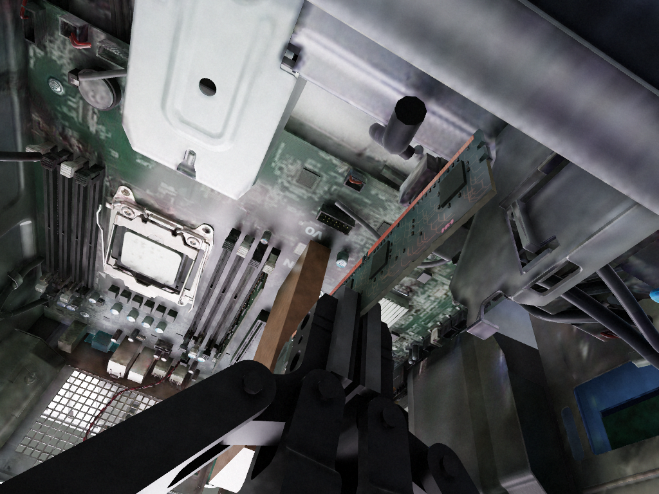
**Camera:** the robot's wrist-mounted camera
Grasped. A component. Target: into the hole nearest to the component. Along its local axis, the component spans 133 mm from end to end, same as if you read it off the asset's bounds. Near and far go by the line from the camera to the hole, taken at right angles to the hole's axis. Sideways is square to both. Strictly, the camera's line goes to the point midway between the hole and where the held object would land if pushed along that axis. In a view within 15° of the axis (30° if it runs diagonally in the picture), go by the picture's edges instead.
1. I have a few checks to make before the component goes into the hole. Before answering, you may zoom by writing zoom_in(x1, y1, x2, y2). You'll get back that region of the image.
zoom_in(230, 140, 510, 420)
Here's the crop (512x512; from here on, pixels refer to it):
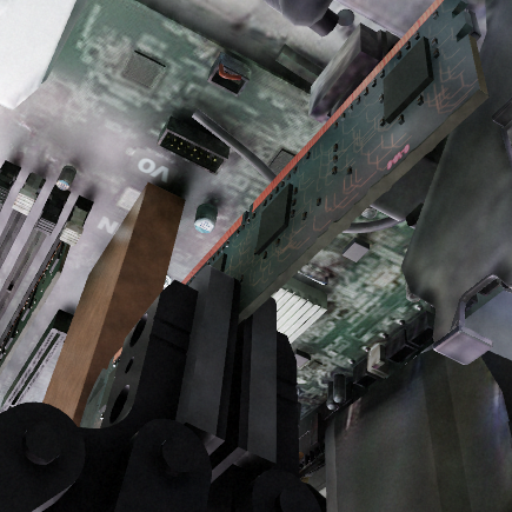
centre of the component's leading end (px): (97, 410)
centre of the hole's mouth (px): (89, 430)
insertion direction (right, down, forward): [-0.44, 0.63, 0.64]
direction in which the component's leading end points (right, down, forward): [-0.46, 0.59, 0.66]
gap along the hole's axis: 0.006 m
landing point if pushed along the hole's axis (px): (88, 421)
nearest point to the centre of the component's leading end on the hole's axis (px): (98, 420)
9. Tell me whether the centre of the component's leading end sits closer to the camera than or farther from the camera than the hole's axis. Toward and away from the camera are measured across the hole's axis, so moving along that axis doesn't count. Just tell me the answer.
farther
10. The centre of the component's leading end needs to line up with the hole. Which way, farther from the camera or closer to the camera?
closer
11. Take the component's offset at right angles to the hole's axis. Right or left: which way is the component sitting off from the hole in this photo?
left
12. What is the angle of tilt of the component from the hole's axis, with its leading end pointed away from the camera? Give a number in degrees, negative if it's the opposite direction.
1
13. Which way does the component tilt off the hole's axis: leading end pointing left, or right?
left
